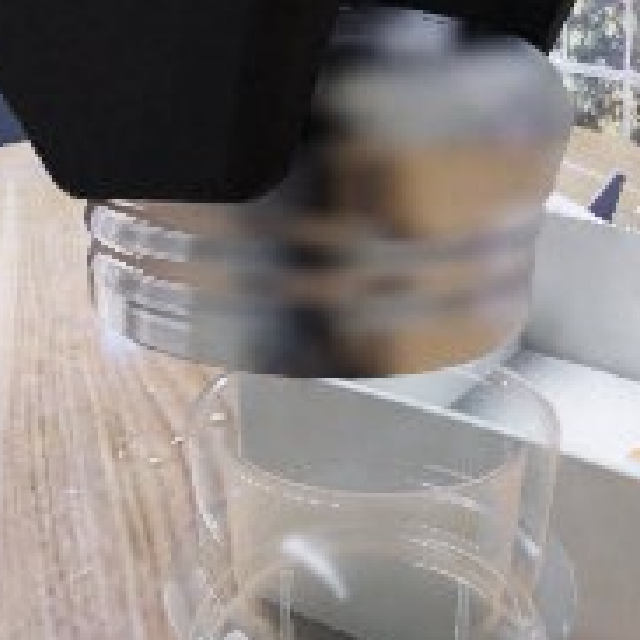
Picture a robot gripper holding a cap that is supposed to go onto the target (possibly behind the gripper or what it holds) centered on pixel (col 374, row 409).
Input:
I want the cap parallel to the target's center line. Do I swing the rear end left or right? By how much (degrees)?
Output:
Left, 4°
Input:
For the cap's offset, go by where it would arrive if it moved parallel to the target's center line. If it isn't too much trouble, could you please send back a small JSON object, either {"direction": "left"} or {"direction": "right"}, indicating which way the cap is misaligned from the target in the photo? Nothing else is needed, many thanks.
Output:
{"direction": "left"}
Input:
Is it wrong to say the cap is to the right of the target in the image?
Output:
Yes
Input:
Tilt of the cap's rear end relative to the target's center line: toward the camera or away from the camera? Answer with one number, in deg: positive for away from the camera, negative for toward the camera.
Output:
-4
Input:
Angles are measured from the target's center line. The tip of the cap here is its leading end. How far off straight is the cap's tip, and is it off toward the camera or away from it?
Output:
4°, away from the camera
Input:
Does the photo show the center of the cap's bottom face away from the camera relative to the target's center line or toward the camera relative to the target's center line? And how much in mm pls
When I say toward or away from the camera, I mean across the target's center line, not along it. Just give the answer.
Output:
Away, 2 mm
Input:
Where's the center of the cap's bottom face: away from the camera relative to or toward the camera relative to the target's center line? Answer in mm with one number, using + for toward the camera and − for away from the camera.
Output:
-2
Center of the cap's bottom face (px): [309, 278]
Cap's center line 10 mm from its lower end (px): [318, 154]
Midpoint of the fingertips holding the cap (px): [330, 149]
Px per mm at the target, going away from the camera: 5.6
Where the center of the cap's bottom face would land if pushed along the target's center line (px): [312, 397]
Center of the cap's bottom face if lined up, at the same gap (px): [376, 287]
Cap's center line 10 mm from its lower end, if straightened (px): [307, 152]
